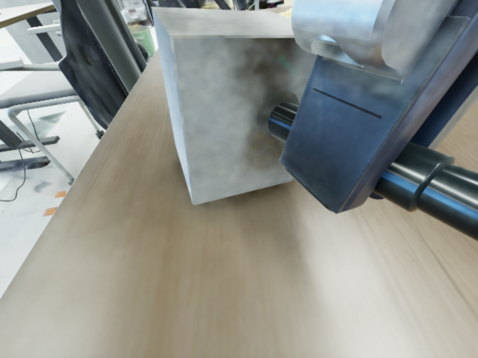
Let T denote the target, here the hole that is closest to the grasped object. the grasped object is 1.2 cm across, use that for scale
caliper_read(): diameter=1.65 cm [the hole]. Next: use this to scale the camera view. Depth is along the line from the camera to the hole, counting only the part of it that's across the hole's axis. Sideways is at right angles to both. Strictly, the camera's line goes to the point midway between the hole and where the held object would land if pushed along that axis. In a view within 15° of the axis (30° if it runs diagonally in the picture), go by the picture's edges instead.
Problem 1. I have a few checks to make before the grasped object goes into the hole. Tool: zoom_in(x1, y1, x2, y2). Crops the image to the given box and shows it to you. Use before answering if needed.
zoom_in(240, 70, 340, 170)
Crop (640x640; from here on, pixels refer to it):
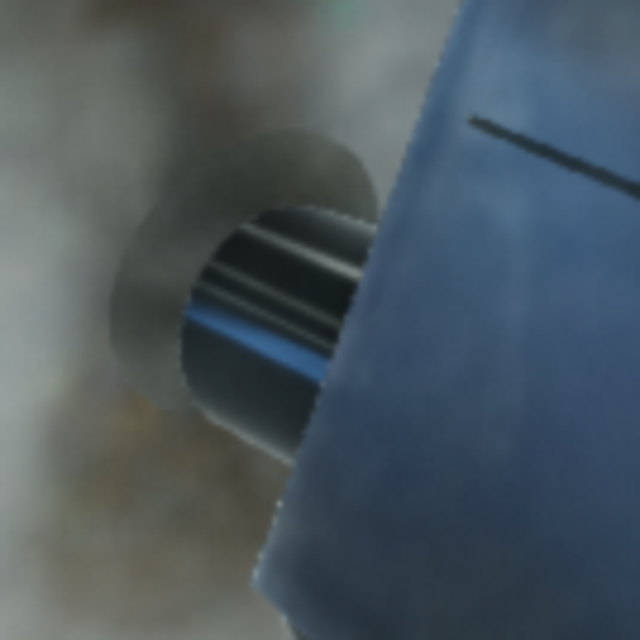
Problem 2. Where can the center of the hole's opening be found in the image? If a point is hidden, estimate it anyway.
(246, 282)
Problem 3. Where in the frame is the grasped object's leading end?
(269, 320)
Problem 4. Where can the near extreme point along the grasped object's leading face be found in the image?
(204, 258)
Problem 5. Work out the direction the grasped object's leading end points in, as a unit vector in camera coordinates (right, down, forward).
[-0.47, -0.48, 0.74]
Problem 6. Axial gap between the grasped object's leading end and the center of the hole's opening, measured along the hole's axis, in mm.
3 mm
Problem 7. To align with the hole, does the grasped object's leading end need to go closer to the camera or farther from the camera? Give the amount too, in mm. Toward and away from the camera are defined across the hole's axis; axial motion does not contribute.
0 mm
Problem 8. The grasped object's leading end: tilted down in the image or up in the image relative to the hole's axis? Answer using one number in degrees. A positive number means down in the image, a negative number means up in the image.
13
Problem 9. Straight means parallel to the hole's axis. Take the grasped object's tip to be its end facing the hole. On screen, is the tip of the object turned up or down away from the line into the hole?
down
